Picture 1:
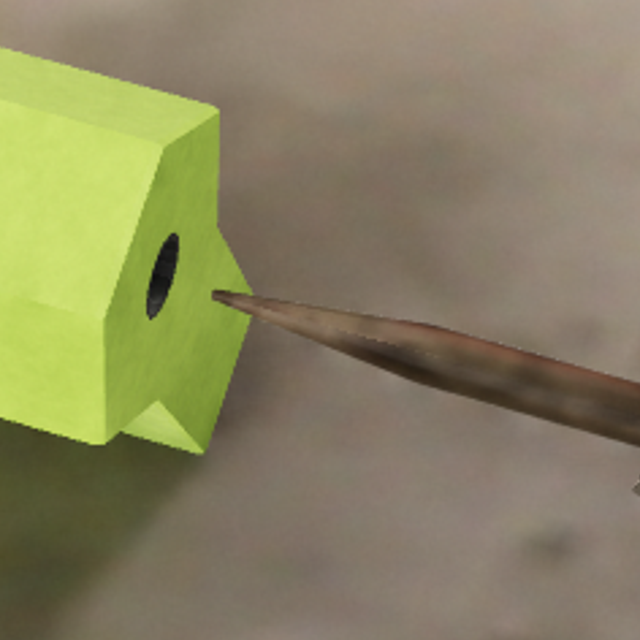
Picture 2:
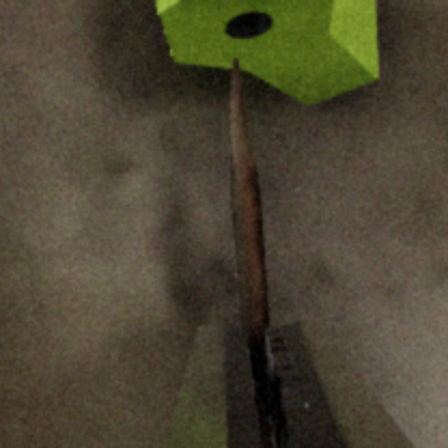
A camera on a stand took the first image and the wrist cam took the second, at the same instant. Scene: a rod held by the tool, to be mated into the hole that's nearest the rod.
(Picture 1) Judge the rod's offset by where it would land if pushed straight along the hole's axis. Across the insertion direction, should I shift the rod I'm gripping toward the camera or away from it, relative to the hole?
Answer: I should shift it away from the camera.

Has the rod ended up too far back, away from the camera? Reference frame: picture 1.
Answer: No

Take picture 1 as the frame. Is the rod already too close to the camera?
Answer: Yes
